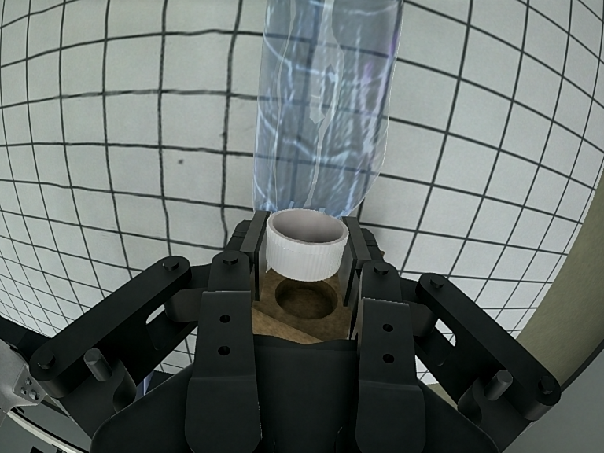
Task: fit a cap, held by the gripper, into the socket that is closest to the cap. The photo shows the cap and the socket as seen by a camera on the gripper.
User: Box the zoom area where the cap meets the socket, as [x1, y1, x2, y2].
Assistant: [160, 190, 380, 410]
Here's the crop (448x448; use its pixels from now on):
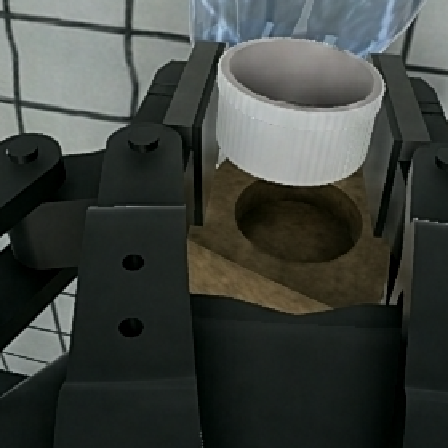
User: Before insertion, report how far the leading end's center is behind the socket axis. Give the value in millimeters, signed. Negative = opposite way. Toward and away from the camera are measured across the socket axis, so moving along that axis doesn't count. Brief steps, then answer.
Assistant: Leading end at (291, 143), socket at (299, 215)
Gap along the axis ≈ 28.5 mm
Pushed straight in, it lands at (274, 239)
Its miss has a component of 28.4 px toward the viewer
Scale that way ≈ 2.89 px/mm
Offset = 28.4 / 2.89 = 9.8 mm
So: -9.8
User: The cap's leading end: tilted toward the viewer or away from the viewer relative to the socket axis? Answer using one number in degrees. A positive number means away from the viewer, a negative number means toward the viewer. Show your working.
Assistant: If it were straight, the cap would be seen about 54° from end-on
It's seen about 58° from end-on
Its back end leans 58 - 54 = 4° away from the viewer, so its leading end points toward the viewer
So: -4
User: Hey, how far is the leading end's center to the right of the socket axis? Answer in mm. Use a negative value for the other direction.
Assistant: -4.7
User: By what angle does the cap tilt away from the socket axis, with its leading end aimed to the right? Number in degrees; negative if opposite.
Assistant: 1
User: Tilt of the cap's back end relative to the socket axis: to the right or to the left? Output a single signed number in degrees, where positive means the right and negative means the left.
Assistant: -1
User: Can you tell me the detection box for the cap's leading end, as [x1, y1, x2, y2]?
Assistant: [215, 105, 365, 189]
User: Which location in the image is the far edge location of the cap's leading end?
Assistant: (298, 107)
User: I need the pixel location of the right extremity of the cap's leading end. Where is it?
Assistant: (365, 155)
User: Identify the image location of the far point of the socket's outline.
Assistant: (305, 175)
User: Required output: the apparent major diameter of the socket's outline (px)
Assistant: 129 px
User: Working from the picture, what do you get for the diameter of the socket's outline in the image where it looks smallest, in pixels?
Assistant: 88 px
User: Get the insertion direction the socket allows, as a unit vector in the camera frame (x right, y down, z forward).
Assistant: [-0.13, 0.86, 0.49]
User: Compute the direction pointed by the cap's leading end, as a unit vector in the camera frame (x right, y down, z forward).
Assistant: [-0.13, 0.89, 0.43]
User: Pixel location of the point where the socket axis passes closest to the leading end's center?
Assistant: (317, 120)
